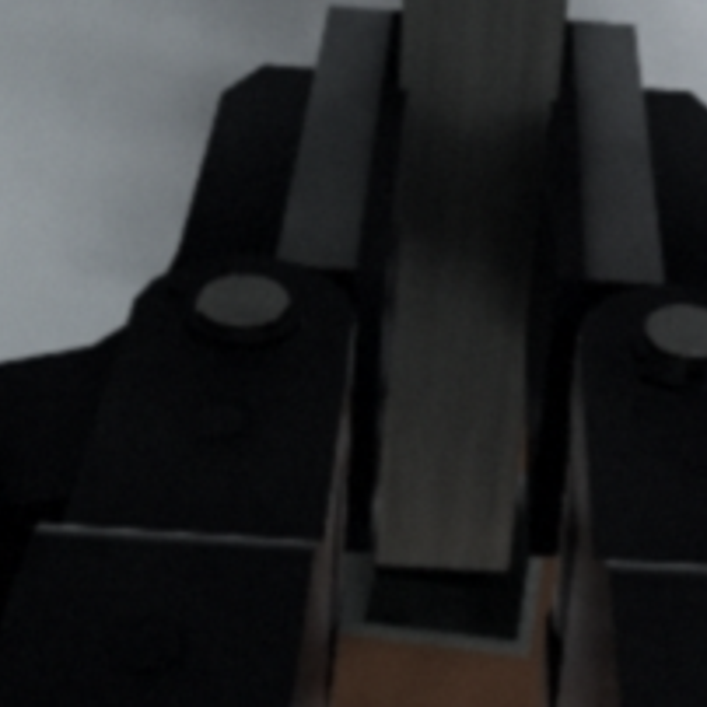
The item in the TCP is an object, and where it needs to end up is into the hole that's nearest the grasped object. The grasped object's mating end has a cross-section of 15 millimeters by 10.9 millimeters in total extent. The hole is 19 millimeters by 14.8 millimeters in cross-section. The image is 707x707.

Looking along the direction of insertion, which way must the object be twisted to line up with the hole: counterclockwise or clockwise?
clockwise
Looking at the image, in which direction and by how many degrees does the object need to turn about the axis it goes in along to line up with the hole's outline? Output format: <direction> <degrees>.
clockwise 6
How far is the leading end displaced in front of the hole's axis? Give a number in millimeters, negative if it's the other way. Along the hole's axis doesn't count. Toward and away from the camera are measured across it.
0.2
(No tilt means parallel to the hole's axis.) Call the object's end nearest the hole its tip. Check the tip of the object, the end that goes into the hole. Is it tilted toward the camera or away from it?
Away from it
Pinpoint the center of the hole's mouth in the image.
(444, 550)
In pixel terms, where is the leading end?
(445, 503)
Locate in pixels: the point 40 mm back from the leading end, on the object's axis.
(474, 123)
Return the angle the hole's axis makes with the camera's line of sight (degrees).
46°
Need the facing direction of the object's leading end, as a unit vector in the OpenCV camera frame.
[-0.09, 0.80, 0.59]
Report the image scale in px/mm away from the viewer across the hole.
8.2
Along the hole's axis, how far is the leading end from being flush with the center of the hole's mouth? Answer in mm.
5.6 mm
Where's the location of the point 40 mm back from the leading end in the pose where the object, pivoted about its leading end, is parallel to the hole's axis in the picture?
(470, 101)
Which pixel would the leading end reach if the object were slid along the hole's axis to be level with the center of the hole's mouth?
(442, 551)
